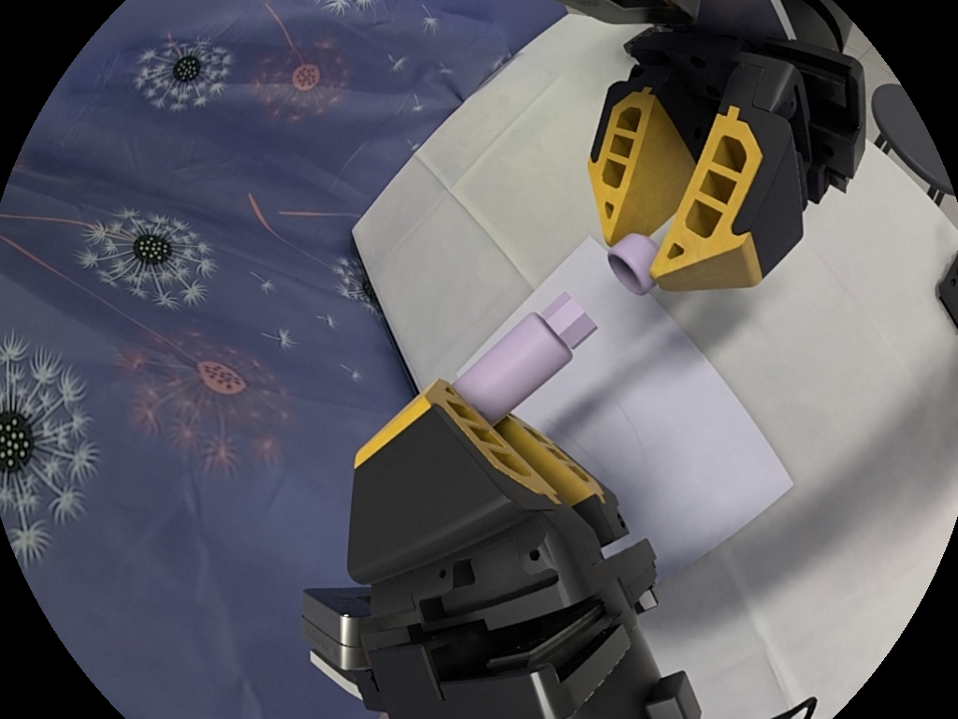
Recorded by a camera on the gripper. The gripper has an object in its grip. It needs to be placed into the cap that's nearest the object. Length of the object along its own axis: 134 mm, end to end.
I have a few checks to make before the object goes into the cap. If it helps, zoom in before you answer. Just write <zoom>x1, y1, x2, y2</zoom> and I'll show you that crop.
<zoom>390, 160, 700, 470</zoom>
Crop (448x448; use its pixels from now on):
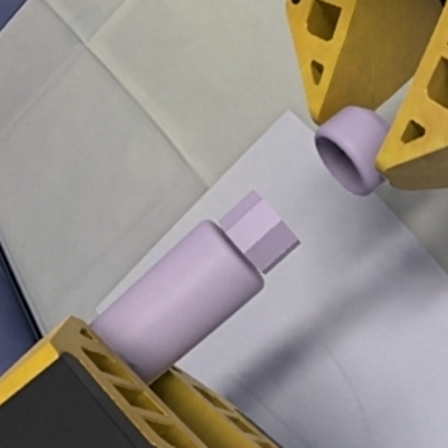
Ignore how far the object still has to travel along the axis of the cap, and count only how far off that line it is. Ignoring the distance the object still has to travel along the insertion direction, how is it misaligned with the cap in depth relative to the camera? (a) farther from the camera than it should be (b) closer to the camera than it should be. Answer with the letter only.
b
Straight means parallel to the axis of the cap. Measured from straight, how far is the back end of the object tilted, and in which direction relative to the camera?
10°, away from the camera
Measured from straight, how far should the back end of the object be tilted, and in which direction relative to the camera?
10°, toward the camera
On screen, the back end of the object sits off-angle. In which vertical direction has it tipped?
Down
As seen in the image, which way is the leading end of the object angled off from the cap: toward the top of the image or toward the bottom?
top
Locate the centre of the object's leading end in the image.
(277, 216)
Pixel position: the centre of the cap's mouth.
(339, 165)
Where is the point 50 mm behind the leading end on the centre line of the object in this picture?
(125, 350)
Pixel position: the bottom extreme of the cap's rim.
(361, 193)
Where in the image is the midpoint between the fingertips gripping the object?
(89, 345)
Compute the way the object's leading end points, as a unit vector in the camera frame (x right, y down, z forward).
[0.70, -0.65, -0.29]
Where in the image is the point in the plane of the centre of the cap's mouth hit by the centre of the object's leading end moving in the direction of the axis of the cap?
(349, 157)
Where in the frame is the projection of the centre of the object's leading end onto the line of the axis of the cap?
(271, 219)
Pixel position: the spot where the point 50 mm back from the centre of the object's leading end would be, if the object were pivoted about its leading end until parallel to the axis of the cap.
(109, 347)
